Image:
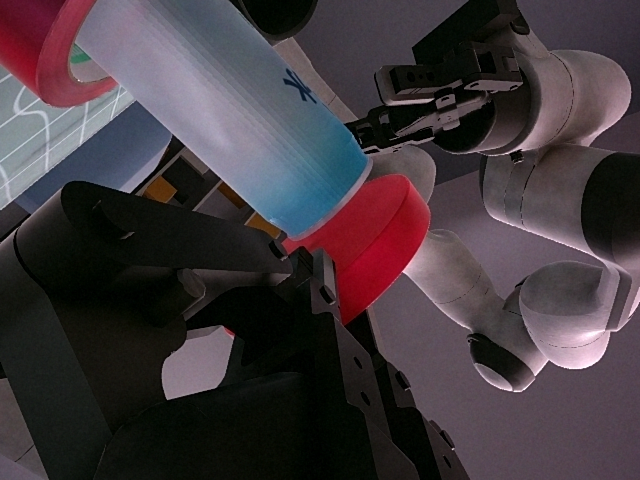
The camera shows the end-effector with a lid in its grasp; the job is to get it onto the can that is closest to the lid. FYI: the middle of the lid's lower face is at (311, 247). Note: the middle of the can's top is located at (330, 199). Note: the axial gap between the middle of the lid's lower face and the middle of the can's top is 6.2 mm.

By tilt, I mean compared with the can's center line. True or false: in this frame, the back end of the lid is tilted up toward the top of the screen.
False
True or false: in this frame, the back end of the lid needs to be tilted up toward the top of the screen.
True
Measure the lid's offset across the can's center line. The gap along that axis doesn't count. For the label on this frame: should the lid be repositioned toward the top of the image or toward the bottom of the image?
Top
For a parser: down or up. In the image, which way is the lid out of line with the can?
down
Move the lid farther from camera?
Yes
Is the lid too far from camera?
No
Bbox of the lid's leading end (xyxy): [222, 173, 409, 334]
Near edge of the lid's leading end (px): (333, 279)
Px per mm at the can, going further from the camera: 0.5
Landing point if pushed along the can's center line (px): (300, 237)
